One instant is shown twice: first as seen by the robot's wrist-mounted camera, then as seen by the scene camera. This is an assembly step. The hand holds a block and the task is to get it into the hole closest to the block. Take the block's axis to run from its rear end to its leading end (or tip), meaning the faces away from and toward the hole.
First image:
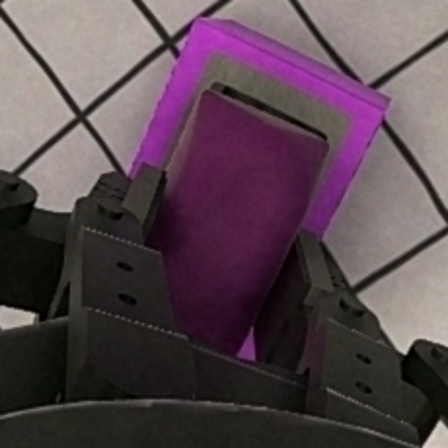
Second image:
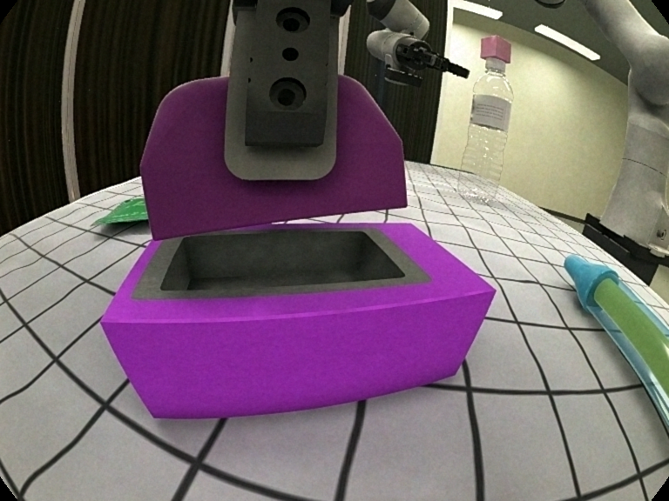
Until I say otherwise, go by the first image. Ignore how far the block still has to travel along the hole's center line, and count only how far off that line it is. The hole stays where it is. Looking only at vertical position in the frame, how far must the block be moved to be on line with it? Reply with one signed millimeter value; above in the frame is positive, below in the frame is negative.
-0.7 mm
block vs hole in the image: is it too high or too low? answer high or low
high
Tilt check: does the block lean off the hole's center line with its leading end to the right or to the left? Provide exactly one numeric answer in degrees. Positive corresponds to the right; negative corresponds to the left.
-16
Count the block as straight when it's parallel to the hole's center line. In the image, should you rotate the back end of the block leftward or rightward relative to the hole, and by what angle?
Leftward, 16°
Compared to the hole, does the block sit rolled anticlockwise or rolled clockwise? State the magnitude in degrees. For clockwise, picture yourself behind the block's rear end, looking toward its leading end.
1° anticlockwise
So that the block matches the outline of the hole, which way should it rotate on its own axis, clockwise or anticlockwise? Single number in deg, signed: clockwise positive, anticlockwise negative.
1
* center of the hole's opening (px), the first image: (220, 218)
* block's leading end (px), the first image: (210, 227)
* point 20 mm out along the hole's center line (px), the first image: (199, 238)
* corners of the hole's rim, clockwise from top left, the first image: (214, 78), (332, 136), (226, 348), (120, 292)
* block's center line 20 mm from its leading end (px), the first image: (212, 249)
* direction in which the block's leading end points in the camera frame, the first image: [-0.09, -0.25, 0.96]
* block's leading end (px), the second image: (279, 215)
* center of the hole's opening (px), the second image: (281, 254)
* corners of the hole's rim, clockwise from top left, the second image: (184, 235), (365, 231), (407, 277), (157, 291)
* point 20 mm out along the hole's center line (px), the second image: (283, 186)
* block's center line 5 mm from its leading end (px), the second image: (277, 197)
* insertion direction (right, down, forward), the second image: [-0.09, 0.90, 0.43]
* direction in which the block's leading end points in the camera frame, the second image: [0.08, 0.97, 0.24]
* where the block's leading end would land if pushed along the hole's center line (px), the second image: (278, 254)
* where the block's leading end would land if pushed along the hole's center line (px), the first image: (222, 216)
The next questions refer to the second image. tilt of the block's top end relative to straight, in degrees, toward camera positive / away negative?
-13°
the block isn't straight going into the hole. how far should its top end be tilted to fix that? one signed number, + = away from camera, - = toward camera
-13°
